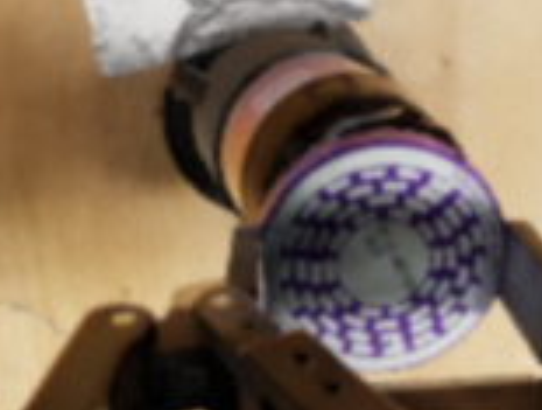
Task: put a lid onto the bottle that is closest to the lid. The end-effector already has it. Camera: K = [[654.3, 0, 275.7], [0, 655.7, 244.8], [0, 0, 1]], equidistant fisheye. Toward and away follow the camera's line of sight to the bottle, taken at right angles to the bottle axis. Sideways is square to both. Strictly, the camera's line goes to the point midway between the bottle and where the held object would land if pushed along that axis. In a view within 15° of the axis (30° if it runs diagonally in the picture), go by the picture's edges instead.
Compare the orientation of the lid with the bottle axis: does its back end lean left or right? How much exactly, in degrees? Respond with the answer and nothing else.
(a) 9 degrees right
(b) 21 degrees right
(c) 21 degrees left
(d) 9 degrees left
d

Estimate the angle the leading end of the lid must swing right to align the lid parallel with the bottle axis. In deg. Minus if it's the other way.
-9

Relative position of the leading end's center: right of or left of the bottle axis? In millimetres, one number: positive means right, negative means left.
-7.8

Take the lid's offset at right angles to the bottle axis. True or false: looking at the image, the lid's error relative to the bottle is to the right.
False

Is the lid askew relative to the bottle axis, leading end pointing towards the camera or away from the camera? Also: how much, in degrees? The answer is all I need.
9 degrees away
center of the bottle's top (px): [387, 219]
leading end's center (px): [379, 252]
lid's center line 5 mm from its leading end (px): [382, 261]
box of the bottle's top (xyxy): [284, 114, 478, 311]
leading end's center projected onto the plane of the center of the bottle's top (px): [362, 232]
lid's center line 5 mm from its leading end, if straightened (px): [386, 261]
